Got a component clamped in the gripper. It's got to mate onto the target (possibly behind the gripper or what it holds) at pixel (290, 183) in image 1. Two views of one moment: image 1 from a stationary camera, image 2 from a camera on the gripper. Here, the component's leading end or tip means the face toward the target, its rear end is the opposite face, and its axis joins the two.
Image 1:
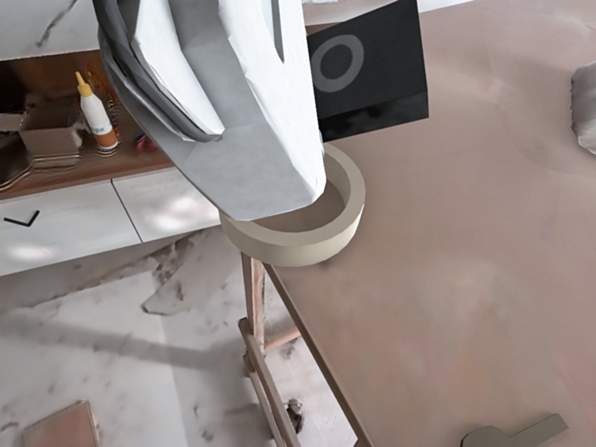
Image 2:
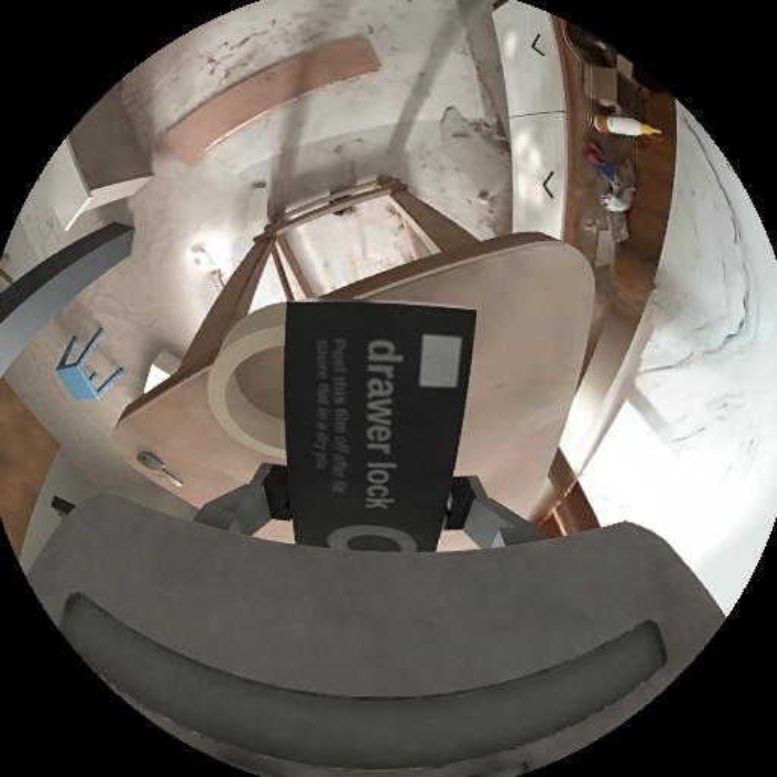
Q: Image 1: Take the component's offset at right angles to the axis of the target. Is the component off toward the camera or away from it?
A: away
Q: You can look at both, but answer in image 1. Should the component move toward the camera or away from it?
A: toward
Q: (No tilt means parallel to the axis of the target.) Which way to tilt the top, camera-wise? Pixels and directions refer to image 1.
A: Away from the camera.
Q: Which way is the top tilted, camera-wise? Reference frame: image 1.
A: Toward the camera.
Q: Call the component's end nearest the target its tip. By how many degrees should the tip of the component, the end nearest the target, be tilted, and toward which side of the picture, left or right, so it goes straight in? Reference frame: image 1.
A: 21° to the left
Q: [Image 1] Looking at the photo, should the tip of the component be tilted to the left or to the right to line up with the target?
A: To the left.
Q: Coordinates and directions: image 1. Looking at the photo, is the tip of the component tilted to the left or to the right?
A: To the right.
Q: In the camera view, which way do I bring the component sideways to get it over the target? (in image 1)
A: To the left
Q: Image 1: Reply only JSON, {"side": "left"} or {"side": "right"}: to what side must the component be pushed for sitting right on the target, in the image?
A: {"side": "left"}
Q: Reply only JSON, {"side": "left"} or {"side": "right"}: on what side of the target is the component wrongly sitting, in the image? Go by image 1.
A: {"side": "right"}
